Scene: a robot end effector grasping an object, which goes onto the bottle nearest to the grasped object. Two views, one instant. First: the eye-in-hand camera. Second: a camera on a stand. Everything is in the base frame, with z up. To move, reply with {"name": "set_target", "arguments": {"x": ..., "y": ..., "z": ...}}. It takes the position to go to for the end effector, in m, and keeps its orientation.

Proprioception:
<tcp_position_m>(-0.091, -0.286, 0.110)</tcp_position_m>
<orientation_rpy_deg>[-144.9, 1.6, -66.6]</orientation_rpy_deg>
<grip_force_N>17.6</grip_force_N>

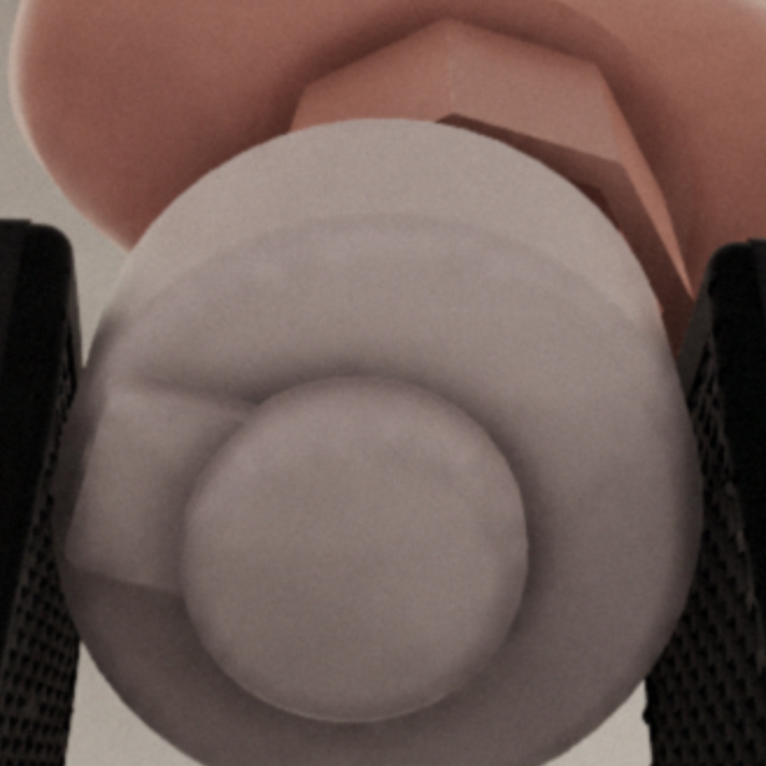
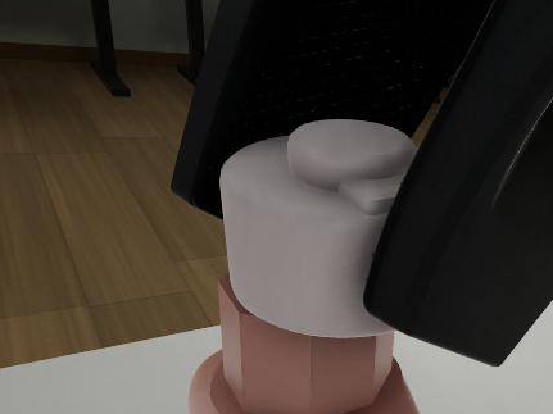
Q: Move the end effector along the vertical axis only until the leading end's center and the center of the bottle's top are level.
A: {"name": "set_target", "arguments": {"x": -0.091, "y": -0.286, "z": 0.109}}
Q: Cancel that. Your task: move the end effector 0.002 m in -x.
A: {"name": "set_target", "arguments": {"x": -0.093, "y": -0.286, "z": 0.110}}
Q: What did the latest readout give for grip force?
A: 17.6 N
